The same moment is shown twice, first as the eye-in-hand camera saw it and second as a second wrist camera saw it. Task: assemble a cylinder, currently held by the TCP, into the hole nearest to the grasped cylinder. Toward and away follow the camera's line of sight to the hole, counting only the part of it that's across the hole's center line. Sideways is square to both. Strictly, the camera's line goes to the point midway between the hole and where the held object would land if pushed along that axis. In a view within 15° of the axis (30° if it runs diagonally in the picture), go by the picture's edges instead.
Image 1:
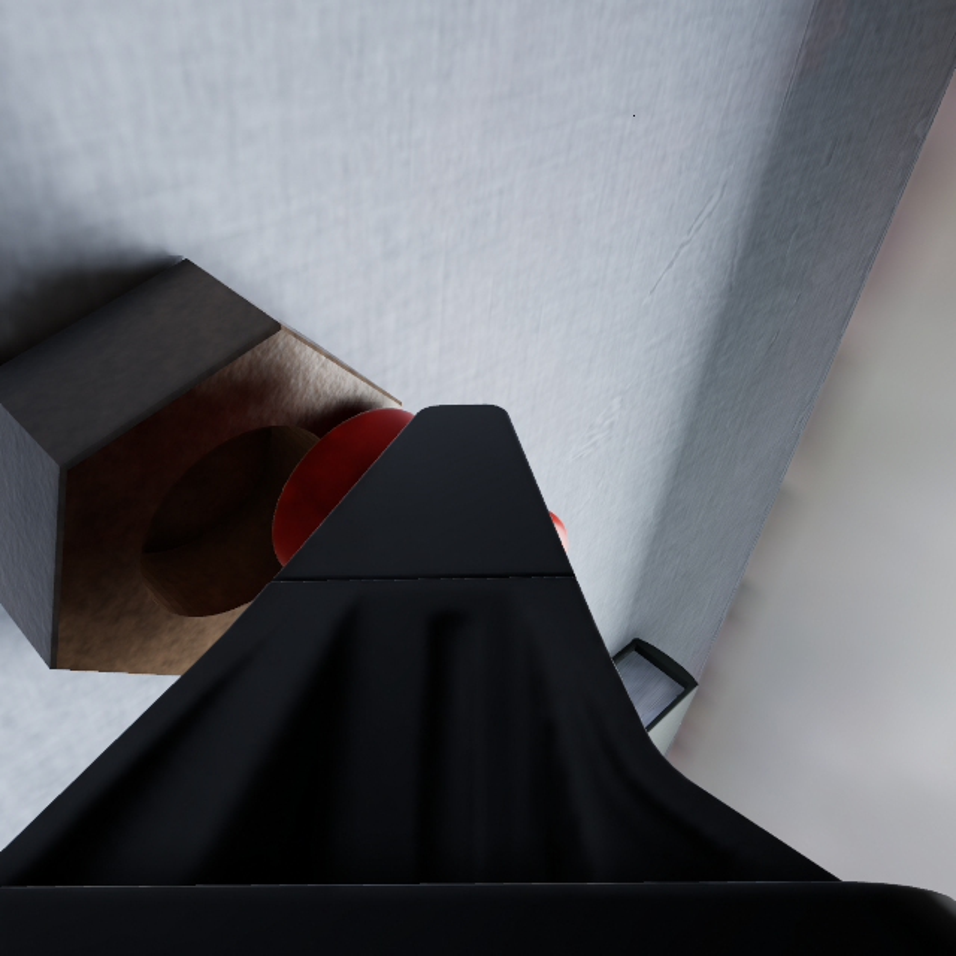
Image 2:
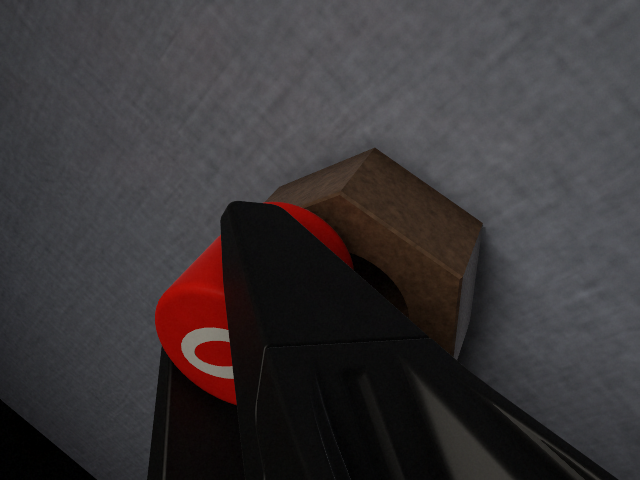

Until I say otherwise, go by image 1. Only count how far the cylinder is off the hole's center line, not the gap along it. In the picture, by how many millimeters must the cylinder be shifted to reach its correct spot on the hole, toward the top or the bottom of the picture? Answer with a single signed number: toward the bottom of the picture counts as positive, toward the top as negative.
+13 mm
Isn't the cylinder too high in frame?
Yes
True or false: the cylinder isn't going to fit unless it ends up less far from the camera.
True
